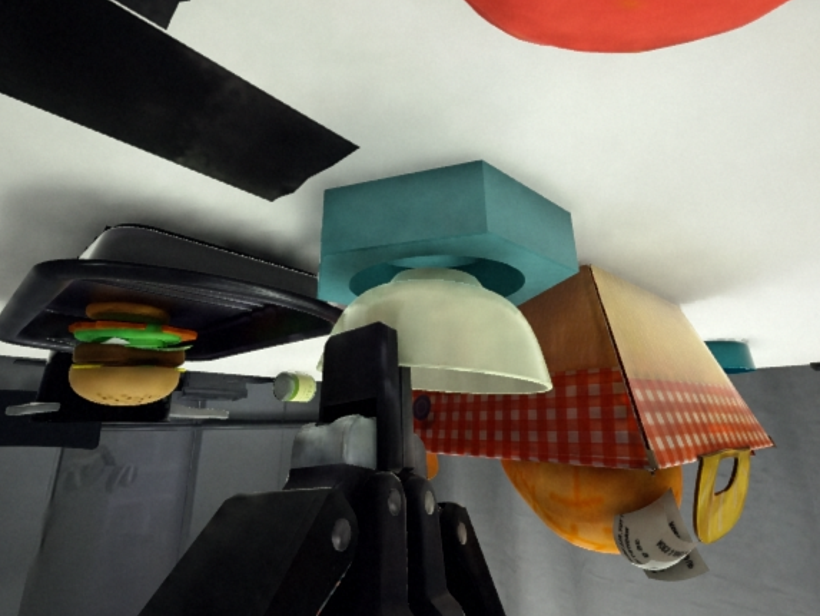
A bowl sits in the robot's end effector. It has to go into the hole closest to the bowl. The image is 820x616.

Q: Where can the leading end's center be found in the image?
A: (436, 281)
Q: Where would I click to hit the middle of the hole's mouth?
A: (435, 287)
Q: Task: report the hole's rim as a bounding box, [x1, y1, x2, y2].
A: [348, 255, 525, 309]
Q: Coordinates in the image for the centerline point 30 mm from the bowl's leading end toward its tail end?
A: (431, 360)
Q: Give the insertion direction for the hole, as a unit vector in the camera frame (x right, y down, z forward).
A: [0.00, -0.95, 0.32]
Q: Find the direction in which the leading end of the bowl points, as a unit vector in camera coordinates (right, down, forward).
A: [0.09, -0.95, 0.31]
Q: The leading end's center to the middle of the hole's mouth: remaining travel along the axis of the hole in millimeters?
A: 4.4 mm
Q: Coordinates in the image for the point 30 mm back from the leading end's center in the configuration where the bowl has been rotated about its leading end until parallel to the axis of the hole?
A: (438, 360)
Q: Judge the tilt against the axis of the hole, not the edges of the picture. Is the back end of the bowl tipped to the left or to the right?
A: left
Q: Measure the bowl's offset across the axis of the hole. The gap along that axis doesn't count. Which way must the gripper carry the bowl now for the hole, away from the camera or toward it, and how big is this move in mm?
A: Away from the camera, 21.4 mm.
